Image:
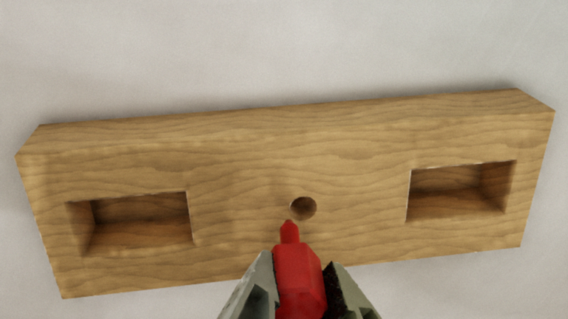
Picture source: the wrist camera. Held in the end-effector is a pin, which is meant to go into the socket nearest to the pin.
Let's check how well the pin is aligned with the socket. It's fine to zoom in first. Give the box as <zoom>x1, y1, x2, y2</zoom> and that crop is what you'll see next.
<zoom>230, 160, 330, 260</zoom>
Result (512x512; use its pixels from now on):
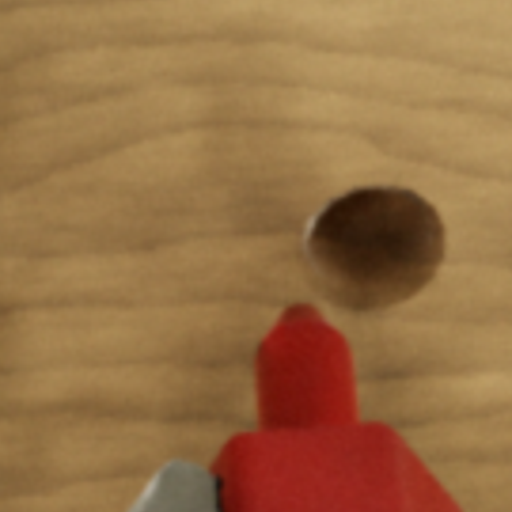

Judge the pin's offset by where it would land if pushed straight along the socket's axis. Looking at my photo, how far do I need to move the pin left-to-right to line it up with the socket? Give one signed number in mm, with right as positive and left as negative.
+6.4 mm

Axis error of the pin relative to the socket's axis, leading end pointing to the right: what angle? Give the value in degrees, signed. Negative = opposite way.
5

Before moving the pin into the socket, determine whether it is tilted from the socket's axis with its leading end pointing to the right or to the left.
Right

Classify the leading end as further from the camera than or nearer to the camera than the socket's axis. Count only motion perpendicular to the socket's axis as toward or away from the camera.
Further

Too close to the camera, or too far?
Too far.

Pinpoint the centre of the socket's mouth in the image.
(371, 248)

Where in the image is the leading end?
(300, 319)

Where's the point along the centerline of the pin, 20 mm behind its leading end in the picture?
(315, 501)

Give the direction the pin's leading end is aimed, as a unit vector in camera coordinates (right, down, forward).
[-0.04, -0.47, 0.88]

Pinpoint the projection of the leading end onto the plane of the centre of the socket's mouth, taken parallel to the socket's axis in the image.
(292, 289)

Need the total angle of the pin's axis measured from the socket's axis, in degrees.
5°
